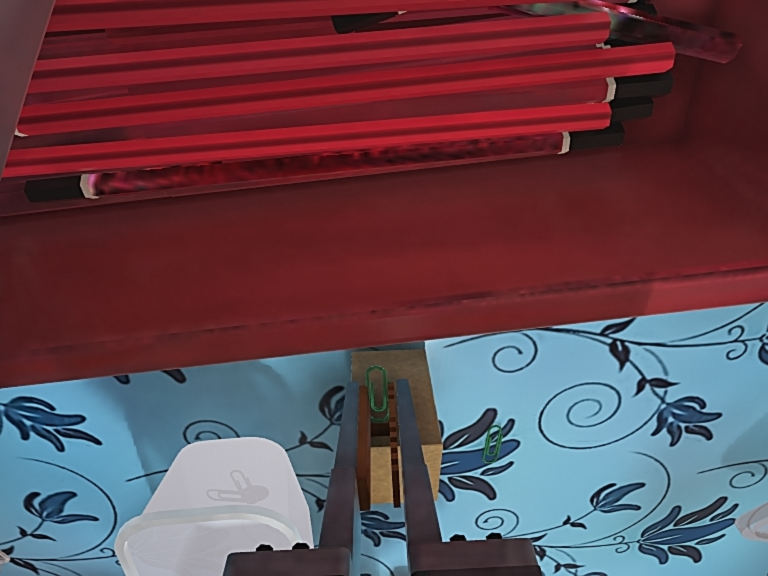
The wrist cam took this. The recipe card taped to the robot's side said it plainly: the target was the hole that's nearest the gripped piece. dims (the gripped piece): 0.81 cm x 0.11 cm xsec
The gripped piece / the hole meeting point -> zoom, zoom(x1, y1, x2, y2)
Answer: zoom(320, 340, 430, 450)
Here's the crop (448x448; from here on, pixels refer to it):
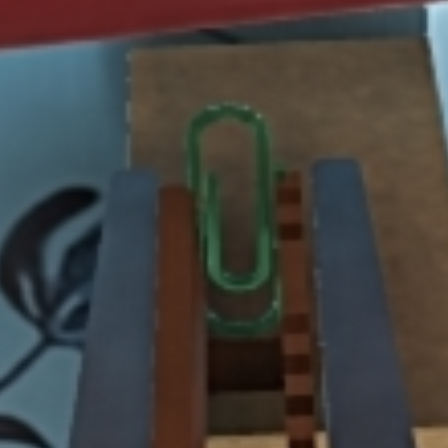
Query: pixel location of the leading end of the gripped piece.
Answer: x=240, y=333
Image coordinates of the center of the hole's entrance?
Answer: x=245, y=365
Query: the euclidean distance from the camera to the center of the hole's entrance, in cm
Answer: 18.8 cm
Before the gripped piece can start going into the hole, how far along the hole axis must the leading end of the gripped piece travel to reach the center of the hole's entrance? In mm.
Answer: 1.9 mm
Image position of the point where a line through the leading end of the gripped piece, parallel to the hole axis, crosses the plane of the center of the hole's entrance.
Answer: x=240, y=348
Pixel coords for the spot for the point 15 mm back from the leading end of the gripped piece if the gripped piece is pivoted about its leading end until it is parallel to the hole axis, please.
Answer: x=239, y=214
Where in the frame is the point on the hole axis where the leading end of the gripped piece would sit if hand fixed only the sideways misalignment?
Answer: x=245, y=350
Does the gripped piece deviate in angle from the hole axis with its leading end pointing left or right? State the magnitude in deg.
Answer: 0°
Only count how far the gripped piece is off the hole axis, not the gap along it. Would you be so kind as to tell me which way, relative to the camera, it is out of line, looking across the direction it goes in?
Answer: Away from the camera
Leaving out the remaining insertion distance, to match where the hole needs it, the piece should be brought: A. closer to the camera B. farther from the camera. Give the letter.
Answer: A
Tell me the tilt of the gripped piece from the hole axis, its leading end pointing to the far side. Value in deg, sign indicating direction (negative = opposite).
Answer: 4
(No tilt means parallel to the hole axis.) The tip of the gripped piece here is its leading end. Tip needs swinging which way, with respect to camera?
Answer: Toward the camera.
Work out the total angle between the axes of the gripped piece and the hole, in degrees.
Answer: 4°
